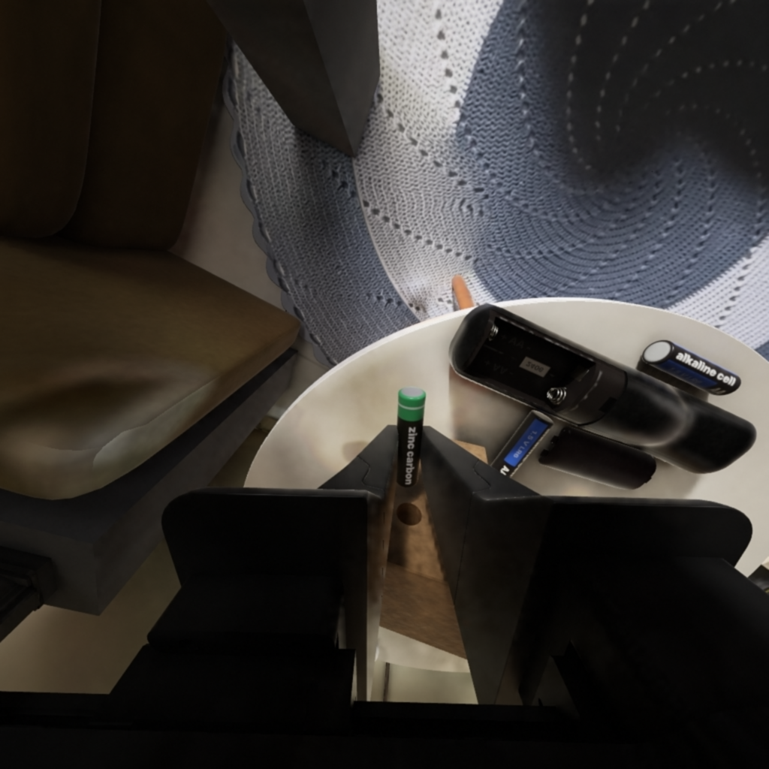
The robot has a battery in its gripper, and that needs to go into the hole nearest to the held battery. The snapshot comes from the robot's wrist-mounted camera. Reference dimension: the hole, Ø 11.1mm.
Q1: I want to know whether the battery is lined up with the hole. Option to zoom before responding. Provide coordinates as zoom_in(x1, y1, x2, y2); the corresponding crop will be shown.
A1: zoom_in(350, 380, 520, 550)
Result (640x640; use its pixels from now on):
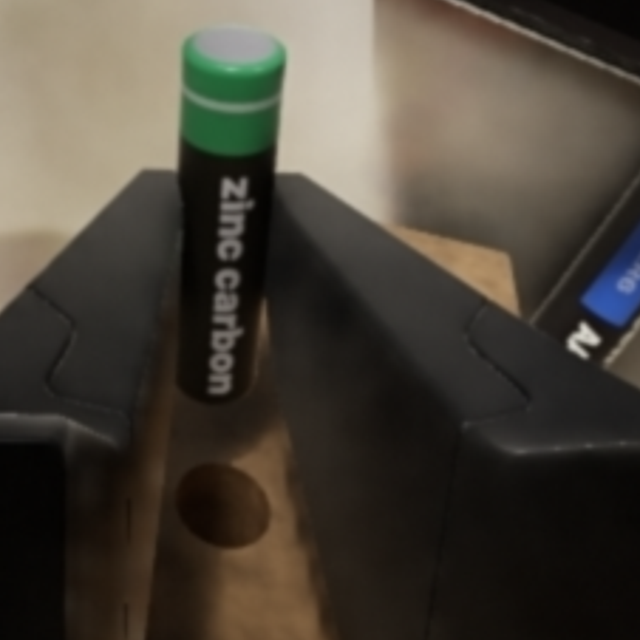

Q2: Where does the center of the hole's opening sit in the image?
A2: (222, 504)

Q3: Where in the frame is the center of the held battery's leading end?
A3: (211, 380)

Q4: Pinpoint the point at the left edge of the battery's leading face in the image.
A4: (169, 371)

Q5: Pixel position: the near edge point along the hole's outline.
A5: (214, 546)

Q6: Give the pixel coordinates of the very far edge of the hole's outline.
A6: (230, 465)

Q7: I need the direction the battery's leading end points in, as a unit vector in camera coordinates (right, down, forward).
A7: [-0.02, 0.91, 0.42]

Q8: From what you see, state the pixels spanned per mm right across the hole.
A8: 8.9

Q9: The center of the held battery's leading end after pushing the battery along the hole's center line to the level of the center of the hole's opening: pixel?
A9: (197, 444)

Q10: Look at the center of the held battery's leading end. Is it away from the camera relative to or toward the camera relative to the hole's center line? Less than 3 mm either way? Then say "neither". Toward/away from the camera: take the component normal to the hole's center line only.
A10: away

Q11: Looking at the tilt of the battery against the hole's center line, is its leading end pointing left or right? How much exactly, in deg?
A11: right, 6.2 degrees

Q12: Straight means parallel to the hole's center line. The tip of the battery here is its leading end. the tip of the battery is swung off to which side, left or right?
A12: right
